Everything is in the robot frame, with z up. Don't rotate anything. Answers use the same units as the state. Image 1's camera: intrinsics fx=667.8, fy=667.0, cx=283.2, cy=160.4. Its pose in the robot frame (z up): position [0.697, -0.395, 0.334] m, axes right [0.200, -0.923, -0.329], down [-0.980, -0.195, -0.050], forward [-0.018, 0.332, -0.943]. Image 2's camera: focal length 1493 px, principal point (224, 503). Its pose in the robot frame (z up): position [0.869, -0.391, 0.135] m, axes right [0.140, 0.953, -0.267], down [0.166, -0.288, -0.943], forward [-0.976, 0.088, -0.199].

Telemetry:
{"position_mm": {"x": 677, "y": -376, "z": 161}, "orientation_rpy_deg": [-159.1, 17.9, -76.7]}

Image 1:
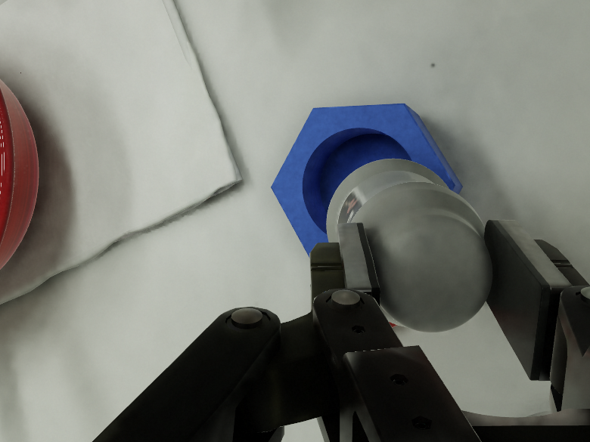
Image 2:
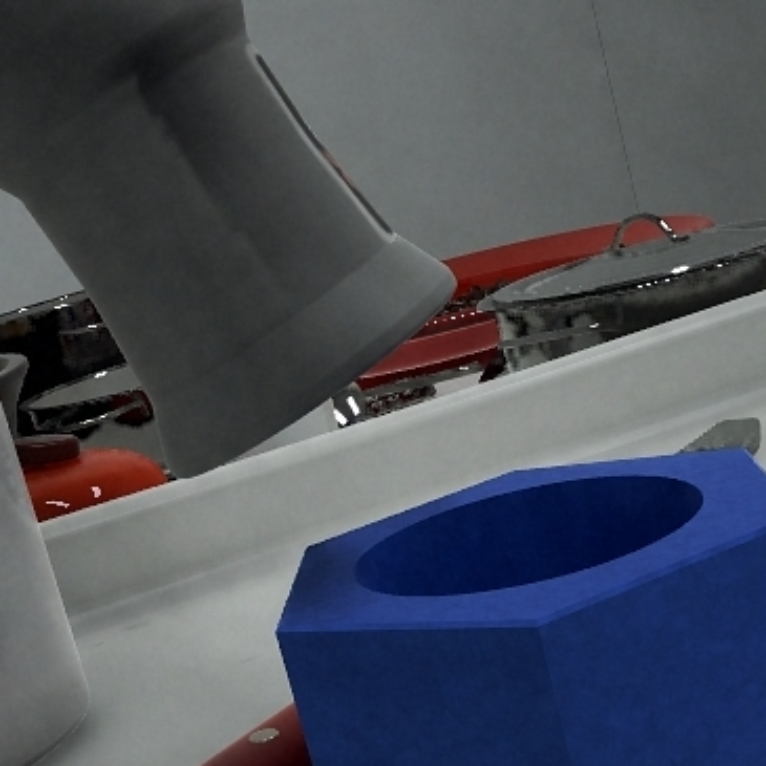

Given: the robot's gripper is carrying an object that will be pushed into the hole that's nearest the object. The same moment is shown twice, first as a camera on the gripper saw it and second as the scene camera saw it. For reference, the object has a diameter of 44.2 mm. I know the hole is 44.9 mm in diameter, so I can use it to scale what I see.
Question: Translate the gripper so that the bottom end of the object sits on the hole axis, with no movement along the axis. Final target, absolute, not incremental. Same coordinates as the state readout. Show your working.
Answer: Now at {"x": 677, "y": -376, "z": 161}
Move by {"x": 9, "y": 19, "z": 0}
x: 677 + 9 = 686
y: -376 + 19 = -357
z: 161 + 0 = 161
=> {"x": 686, "y": -357, "z": 161}
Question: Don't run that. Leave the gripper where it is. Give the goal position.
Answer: {"x": 677, "y": -376, "z": 161}
